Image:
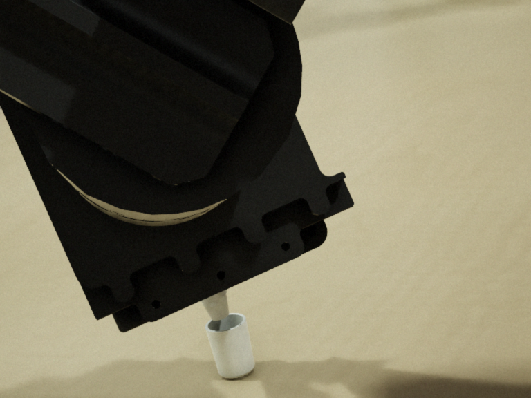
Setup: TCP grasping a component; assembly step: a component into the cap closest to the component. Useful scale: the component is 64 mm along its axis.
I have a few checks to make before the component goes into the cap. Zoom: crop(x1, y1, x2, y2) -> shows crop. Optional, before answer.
crop(180, 260, 280, 360)
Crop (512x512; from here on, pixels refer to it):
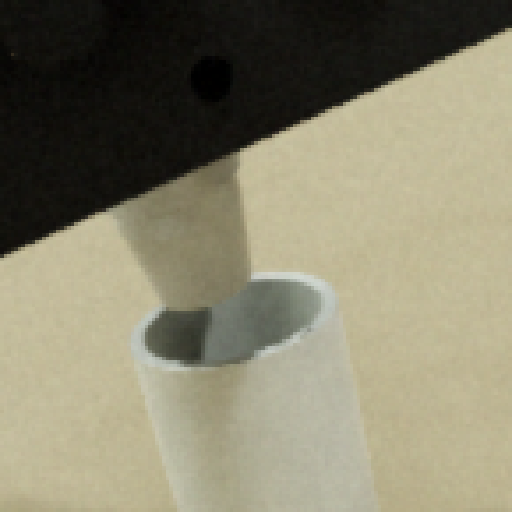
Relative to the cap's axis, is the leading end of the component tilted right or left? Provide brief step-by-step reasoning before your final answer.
Leading end at (208, 291)
10 mm back along its center line: (165, 168)
If it were straight, that would be at (177, 161)
The difference has a component of 13.2 px left
At about 14.42 px/mm, that's 13.2 / 14.42 = 0.9 mm
Its back end leans asin(0.9 / 10) = 5° that way, so its leading end points right
Answer: Right
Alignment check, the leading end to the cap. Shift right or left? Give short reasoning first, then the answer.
Leading end at (208, 291), cap at (233, 320)
Gap along the axis ≈ 3.0 mm
Pushed straight in, it lands at (217, 330)
Its miss has a component of 17.4 px left
Scale that way ≈ 14.27 px/mm
Offset = 17.4 / 14.27 = 1.2 mm
Answer: Right
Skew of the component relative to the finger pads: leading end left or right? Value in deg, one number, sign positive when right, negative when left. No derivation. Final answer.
-3
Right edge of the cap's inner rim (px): (322, 298)
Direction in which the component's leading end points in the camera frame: [0.28, 0.89, 0.37]
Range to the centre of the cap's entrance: 47.7 cm
